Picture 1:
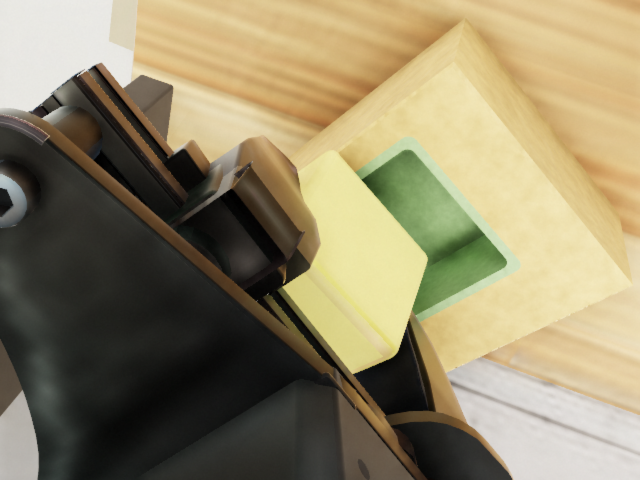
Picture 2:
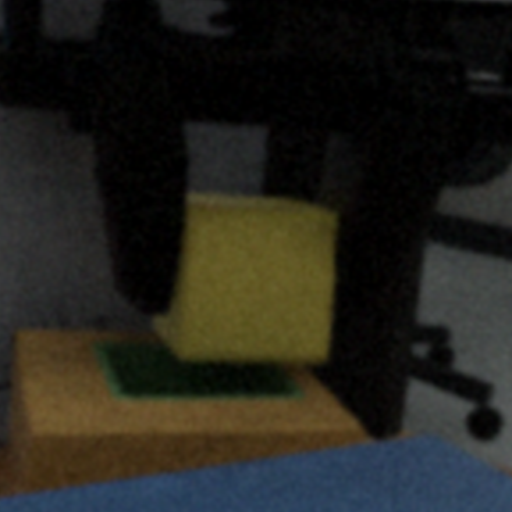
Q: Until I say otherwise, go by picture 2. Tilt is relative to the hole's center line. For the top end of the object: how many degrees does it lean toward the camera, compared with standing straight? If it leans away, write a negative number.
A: -5°
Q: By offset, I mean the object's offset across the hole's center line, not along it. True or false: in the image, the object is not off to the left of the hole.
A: True
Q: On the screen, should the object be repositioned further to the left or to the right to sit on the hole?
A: It should be repositioned further to the left.
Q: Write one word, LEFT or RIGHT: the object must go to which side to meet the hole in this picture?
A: LEFT
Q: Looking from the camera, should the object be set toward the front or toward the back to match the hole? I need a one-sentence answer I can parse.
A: It should be set toward the front.
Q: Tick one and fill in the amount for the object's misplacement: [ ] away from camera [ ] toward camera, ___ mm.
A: Away from camera, 11.2 mm
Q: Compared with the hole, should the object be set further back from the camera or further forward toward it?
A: Further forward
